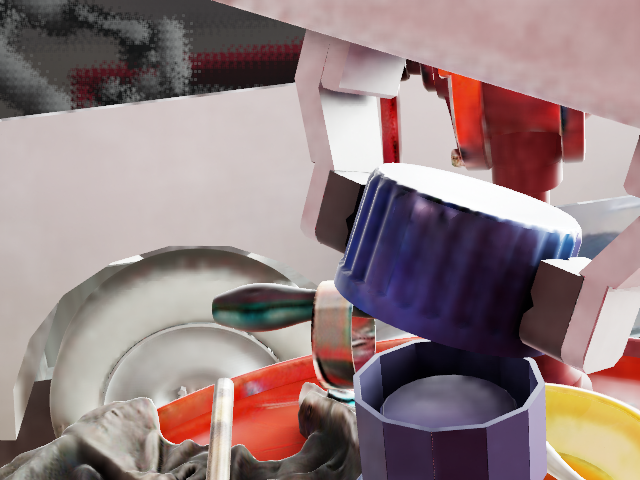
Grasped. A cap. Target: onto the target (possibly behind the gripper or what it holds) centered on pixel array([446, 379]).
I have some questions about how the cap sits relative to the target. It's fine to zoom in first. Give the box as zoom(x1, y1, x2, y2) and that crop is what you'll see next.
zoom(230, 140, 570, 480)
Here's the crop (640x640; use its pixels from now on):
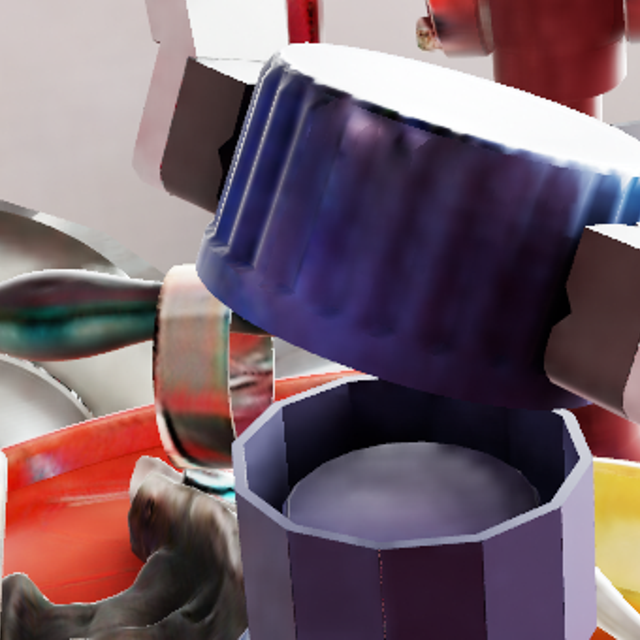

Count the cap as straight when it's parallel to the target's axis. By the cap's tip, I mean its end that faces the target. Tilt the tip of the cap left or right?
Right

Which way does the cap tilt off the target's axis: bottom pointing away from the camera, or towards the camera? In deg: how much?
towards, 9°

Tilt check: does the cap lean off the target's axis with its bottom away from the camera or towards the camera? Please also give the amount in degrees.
towards, 9°

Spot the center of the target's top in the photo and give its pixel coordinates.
(407, 451)

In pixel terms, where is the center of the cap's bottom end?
(399, 319)

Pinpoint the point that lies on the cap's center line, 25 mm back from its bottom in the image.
(463, 112)

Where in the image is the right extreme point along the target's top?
(592, 442)

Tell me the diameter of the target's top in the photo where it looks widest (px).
357 px

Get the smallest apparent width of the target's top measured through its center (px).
176 px

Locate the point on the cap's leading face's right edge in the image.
(604, 377)

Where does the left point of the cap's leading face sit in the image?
(196, 260)

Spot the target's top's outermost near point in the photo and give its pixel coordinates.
(413, 550)

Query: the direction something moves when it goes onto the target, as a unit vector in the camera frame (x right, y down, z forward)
[0.10, 0.93, 0.35]

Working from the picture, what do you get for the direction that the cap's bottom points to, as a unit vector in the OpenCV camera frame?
[-0.26, 0.94, 0.23]

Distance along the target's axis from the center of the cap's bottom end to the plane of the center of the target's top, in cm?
1.73 cm

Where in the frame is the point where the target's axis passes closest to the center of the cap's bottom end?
(399, 318)

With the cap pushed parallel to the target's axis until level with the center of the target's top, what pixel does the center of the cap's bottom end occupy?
(407, 451)
